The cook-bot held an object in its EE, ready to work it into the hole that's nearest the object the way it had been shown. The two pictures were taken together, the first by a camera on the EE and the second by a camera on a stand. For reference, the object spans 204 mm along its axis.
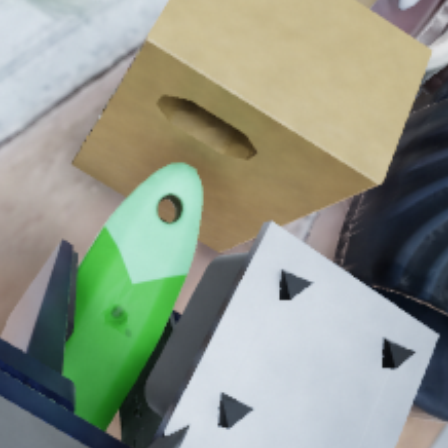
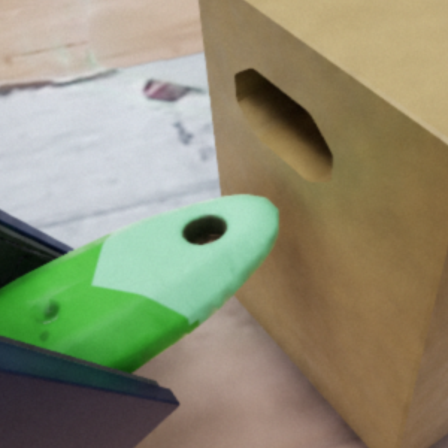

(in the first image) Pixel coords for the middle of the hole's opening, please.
(206, 128)
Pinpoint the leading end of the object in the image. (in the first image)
(188, 167)
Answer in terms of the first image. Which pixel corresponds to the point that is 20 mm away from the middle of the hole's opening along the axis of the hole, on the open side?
(174, 189)
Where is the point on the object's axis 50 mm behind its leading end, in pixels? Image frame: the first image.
(107, 322)
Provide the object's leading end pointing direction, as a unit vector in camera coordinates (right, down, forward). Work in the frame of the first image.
[0.45, -0.82, 0.37]
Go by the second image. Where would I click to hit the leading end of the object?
(273, 209)
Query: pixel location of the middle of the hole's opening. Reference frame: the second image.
(280, 125)
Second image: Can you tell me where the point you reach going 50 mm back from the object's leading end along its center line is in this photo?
(49, 338)
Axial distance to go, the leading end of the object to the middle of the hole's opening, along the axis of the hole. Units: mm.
5 mm
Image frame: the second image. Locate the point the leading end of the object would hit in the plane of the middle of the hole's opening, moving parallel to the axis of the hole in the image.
(292, 198)
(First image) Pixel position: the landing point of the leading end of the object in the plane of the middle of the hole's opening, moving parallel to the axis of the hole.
(195, 153)
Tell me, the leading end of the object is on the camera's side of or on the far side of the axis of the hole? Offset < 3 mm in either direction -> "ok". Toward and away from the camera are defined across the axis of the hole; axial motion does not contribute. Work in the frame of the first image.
far side
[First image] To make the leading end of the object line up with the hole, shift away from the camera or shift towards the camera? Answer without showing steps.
towards
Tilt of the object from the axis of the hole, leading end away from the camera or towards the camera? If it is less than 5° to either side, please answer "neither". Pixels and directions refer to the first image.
neither
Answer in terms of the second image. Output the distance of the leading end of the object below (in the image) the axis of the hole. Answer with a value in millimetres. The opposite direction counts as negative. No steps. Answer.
+13
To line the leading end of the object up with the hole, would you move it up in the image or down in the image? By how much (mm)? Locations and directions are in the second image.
up, 13 mm
